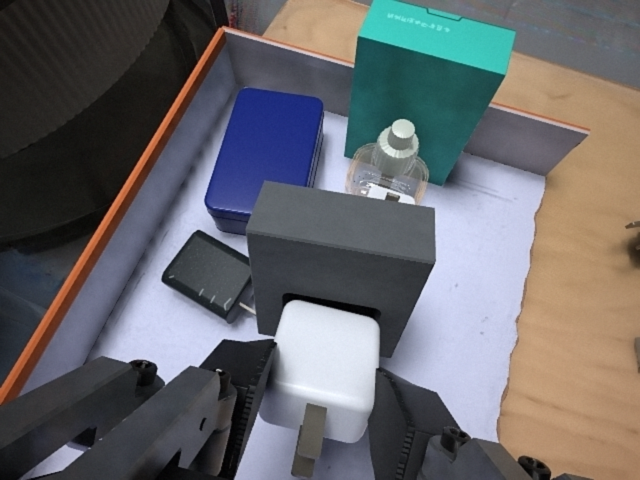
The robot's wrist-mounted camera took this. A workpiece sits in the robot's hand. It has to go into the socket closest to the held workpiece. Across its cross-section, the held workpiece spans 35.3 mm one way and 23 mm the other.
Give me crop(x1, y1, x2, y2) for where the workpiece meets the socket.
crop(200, 220, 460, 480)
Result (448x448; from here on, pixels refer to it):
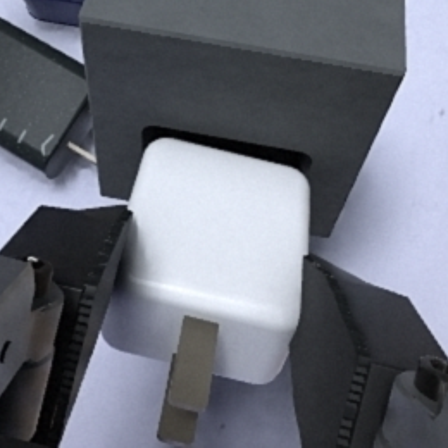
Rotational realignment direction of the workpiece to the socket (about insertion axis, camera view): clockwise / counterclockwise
counterclockwise
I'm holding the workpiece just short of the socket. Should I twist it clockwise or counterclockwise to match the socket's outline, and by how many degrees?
Counterclockwise, 5 degrees.
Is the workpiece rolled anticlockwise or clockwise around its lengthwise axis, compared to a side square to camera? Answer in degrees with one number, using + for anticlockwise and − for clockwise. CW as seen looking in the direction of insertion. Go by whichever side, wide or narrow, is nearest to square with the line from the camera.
-5
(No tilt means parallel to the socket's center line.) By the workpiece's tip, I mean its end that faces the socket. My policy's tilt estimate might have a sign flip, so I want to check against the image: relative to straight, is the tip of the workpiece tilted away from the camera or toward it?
The tip is tilted away from the camera.
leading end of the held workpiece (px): [221, 182]
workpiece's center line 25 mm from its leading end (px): [205, 278]
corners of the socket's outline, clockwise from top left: [141, 123], [315, 154], [296, 207], [142, 179]
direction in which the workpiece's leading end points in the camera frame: [0.14, -0.56, 0.81]
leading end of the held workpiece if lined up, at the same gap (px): [220, 181]
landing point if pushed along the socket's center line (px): [224, 168]
